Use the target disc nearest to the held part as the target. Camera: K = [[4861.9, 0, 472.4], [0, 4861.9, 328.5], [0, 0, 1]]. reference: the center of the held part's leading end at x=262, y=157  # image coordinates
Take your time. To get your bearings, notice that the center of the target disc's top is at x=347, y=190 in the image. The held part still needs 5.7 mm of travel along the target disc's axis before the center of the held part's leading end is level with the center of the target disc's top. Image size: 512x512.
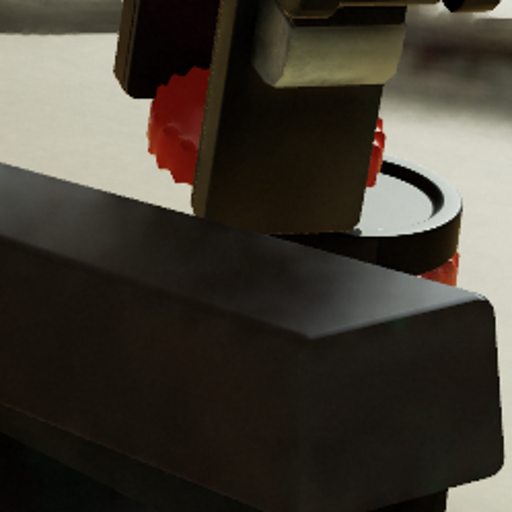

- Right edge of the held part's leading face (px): x=379, y=174
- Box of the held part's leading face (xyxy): [145, 100, 379, 216]
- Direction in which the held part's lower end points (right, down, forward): [-0.15, 0.85, 0.50]
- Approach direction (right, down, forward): [-0.11, 0.91, 0.40]
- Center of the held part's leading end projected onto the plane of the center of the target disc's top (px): x=258, y=196
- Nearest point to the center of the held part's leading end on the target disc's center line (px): x=351, y=152
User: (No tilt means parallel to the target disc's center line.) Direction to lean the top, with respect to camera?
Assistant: Away from the camera.
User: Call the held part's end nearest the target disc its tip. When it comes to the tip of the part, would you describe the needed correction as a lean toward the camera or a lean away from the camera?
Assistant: Toward
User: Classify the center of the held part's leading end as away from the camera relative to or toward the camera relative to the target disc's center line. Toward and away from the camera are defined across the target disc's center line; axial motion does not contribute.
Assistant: Toward
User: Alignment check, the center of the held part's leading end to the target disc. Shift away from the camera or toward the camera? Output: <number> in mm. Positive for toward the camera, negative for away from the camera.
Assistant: -5
